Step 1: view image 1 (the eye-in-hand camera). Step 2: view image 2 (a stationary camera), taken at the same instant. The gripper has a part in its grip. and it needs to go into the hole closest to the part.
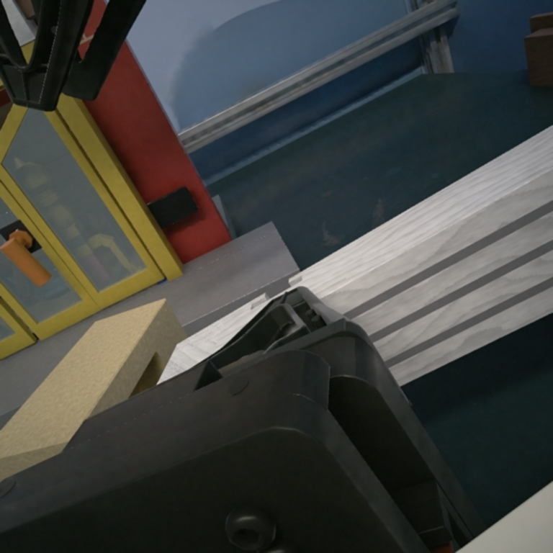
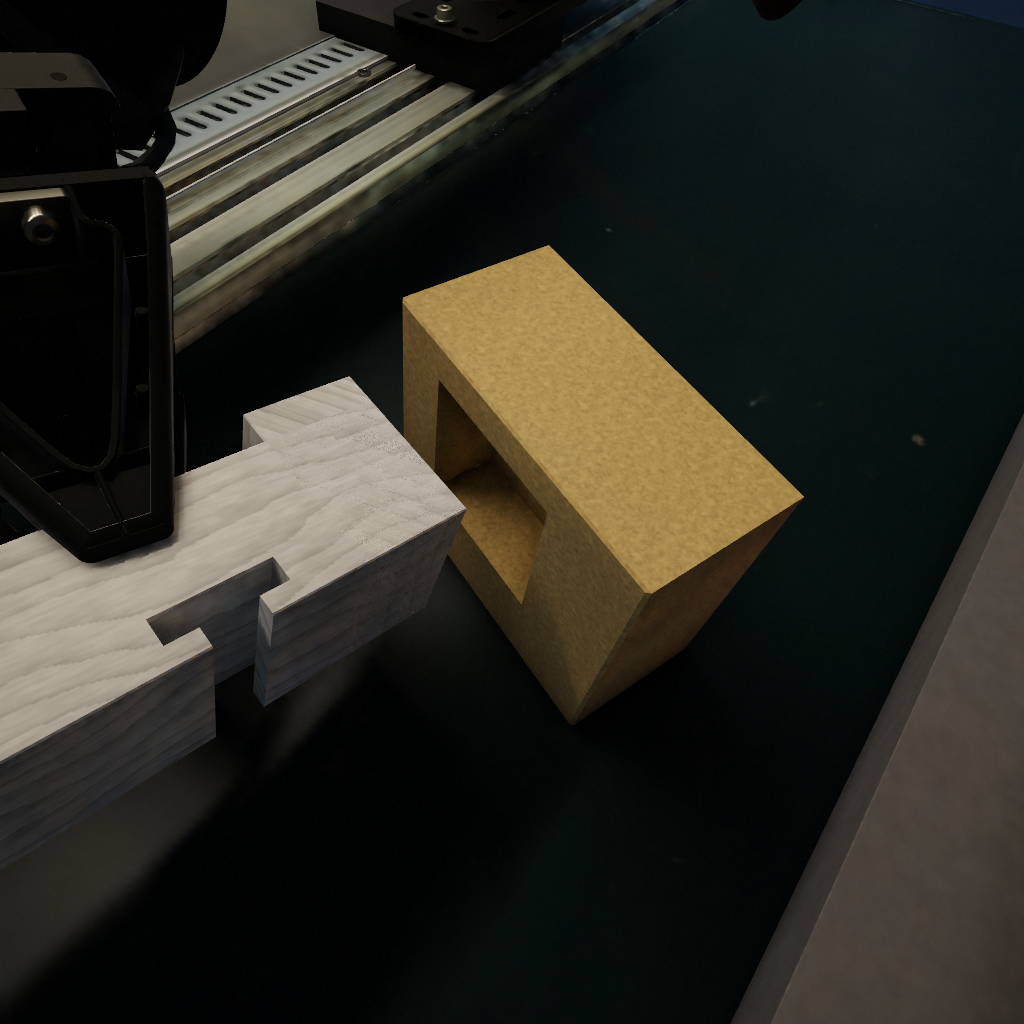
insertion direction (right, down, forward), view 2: [0.81, -0.43, 0.39]
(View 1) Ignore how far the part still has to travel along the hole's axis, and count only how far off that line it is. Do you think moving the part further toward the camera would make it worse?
Yes
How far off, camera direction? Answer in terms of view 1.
10 mm too close to the camera.
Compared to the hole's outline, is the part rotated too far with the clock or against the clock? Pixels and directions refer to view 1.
with
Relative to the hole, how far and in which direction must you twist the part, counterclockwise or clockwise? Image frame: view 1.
Twist it 4° counterclockwise.
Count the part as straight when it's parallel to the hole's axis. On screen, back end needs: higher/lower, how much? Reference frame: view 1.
Lower, 12°
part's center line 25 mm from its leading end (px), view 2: (296, 543)
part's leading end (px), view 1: (195, 411)
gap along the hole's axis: 22 mm
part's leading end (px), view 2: (389, 497)
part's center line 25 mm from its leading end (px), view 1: (249, 383)
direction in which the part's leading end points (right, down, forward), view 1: [-0.84, 0.49, 0.23]
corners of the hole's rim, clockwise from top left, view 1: (156, 350), (201, 422), (171, 504), (112, 424)
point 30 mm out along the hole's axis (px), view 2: (375, 551)
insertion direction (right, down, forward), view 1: [-0.91, 0.30, 0.28]
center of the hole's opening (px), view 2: (482, 497)
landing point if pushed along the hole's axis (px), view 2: (468, 460)
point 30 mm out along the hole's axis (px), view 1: (226, 407)
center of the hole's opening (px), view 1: (163, 423)
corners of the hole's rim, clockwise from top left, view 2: (438, 379), (547, 513), (521, 604), (433, 486)
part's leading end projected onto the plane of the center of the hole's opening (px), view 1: (148, 423)
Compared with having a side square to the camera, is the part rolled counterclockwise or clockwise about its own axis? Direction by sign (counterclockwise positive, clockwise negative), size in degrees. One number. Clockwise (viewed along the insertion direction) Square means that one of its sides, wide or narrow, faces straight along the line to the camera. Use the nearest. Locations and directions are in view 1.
27
